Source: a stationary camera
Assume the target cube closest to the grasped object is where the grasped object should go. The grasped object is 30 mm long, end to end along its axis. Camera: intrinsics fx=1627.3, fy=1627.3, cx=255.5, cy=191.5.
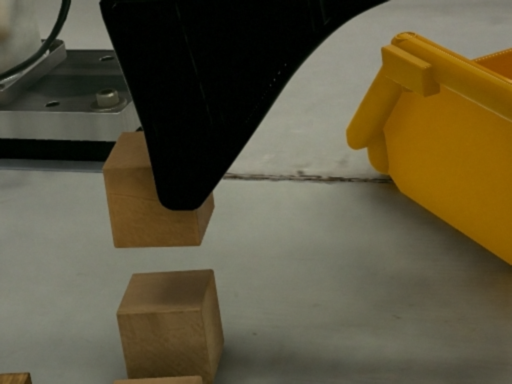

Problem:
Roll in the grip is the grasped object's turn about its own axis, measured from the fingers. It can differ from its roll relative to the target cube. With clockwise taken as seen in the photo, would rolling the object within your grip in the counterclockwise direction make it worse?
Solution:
Yes

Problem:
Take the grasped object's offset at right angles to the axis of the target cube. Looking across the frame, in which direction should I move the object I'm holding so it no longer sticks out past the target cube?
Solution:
To the left.
